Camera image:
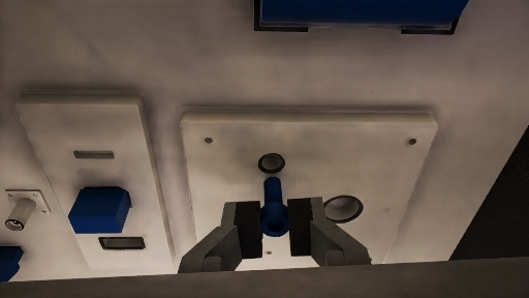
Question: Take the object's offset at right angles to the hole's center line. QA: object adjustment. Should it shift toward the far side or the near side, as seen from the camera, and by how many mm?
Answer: Near side, 9.8 mm
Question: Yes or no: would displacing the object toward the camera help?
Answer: Yes
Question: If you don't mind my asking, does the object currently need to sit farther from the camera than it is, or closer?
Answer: closer
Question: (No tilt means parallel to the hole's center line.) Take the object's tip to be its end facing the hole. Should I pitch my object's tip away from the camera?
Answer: No.
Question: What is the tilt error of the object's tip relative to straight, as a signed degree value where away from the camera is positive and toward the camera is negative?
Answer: +6°
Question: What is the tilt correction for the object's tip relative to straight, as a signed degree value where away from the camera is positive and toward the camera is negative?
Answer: -6°
